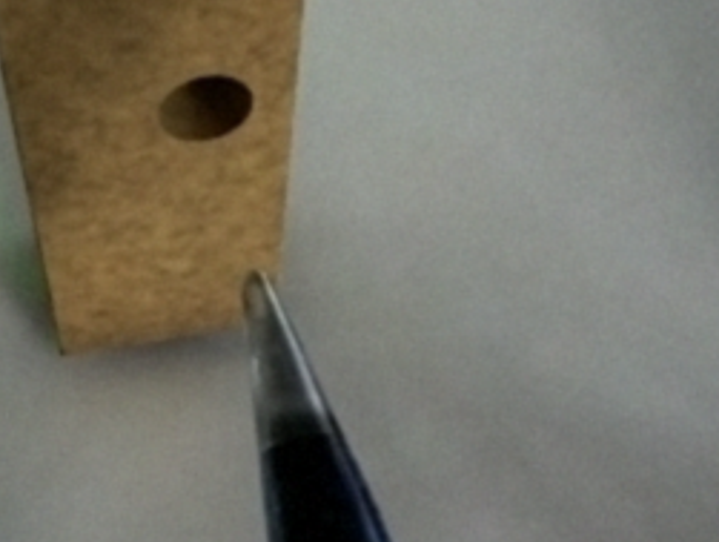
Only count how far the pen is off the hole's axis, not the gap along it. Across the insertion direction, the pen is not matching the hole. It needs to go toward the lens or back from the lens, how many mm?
Back from the lens, 2.5 mm.

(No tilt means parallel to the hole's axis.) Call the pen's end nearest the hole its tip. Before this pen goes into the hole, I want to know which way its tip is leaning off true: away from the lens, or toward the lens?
Toward the lens

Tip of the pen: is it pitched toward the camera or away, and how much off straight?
Toward, 6°
